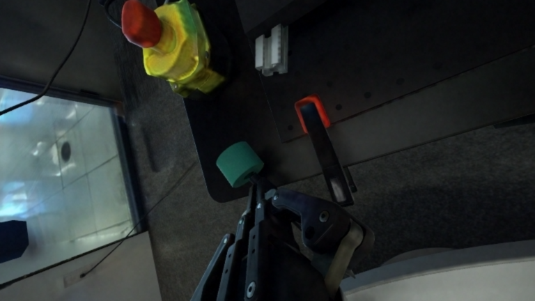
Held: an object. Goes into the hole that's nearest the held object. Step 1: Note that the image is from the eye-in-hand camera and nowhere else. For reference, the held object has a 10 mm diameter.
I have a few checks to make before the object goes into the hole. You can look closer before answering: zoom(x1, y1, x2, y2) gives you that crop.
zoom(190, 120, 290, 220)
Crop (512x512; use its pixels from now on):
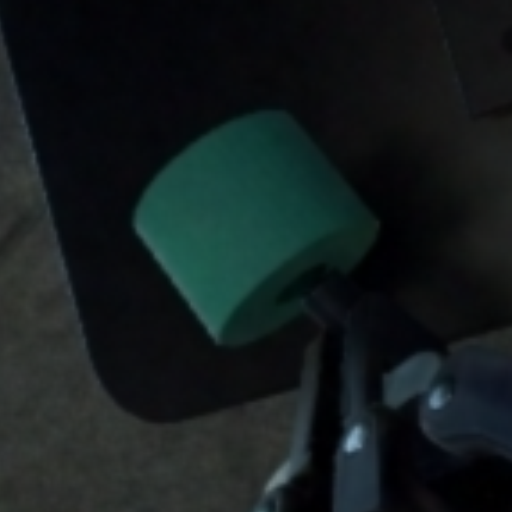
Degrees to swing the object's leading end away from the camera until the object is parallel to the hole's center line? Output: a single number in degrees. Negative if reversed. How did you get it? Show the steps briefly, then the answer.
If it were straight, the object would be seen about 76° from end-on
It's seen about 92° from end-on
Its rear end leans 92 - 76 = 16° away from the camera, so its leading end points toward the camera
Final answer: 16
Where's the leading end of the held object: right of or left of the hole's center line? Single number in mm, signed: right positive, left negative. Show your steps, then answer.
Leading end at (317,284), hole at (301,283)
Gap along the axis ≈ 1.9 mm
Pushed straight in, it lands at (311,276)
Its miss has a component of 12.2 px right
Scale that way ≈ 5.26 px/mm
Offset = 12.2 / 5.26 = 2.3 mm
Final answer: 2.3
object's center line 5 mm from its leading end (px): (335,302)
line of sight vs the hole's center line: 75°
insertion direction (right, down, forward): [-0.62, -0.73, 0.30]
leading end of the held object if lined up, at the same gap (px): (307,291)
